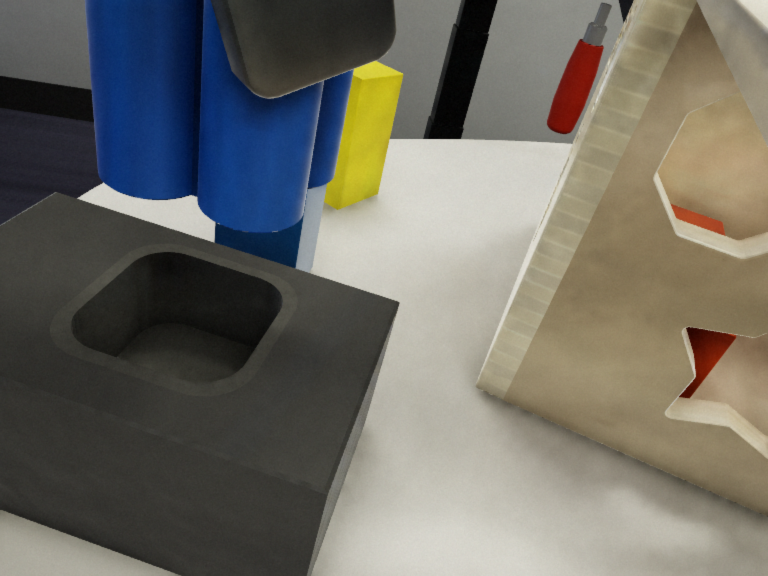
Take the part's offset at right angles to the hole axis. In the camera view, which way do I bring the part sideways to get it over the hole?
To the left

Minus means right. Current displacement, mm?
-7 mm

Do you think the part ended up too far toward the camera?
Yes

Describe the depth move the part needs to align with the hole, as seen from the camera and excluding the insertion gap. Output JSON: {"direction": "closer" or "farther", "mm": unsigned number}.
{"direction": "farther", "mm": 2}
